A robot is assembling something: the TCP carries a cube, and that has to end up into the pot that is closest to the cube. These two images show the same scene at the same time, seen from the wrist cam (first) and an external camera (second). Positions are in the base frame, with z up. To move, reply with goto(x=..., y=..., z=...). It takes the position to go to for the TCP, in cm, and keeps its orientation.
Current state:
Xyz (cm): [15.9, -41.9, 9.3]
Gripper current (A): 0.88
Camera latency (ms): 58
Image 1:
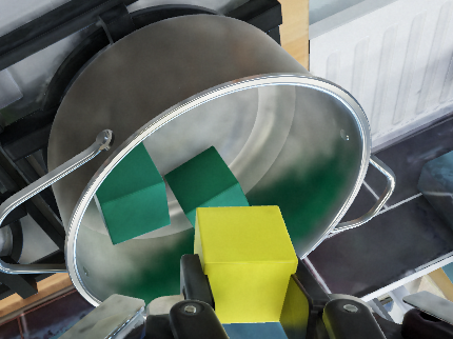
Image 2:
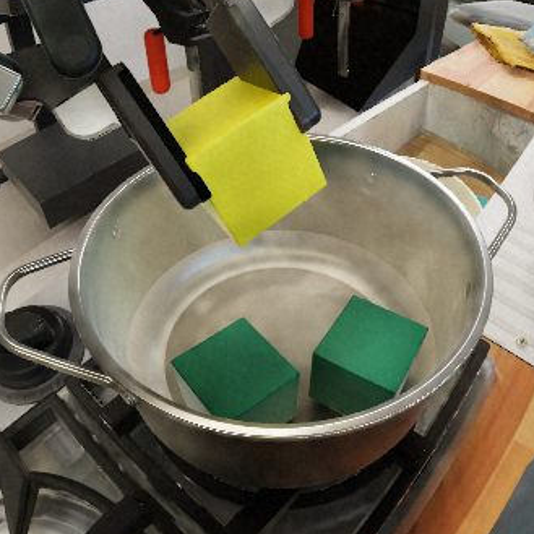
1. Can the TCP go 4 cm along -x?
goto(x=11.9, y=-41.9, z=9.3)

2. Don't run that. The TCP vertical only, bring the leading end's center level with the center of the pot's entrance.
goto(x=15.9, y=-41.9, z=8.1)
